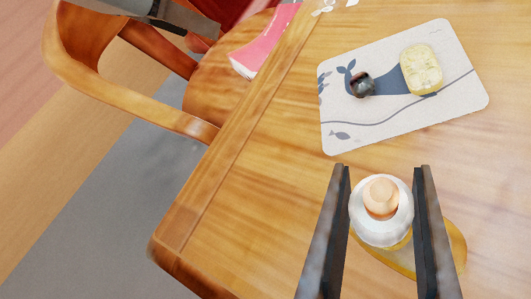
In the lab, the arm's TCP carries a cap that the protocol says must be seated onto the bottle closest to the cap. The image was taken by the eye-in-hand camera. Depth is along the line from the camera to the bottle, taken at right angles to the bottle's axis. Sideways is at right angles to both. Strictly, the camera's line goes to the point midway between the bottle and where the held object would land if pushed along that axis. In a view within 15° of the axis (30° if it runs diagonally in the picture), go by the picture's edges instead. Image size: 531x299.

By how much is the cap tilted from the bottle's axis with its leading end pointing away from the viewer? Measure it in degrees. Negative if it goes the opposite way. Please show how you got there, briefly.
Leading end at [381, 214]
30 mm back along its center line: [381, 196]
If it were straight, that would be at [361, 202]
The difference has a component of 12.8 px toward the viewer
At about 2.21 px/mm, that's 12.8 / 2.21 = 5.8 mm
Its back end leans asin(5.8 / 30) = 11° that way, so its leading end points away from the viewer
=> +11
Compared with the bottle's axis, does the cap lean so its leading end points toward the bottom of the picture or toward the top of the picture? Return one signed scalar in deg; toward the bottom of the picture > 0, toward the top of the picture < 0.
+12
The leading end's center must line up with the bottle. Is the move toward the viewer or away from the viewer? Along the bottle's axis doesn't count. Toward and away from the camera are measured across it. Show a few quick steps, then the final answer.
Leading end at [381, 214], bottle at [384, 222]
Gap along the axis ≈ 5.4 mm
Pushed straight on, it lands at [384, 216]
Its miss has a component of 2.8 px away from the viewer
Scale that way ≈ 1.82 px/mm
Offset = 2.8 / 1.82 = 1.5 mm
=> toward
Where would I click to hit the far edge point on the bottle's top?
[365, 211]
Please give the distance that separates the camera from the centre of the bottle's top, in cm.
14.5 cm
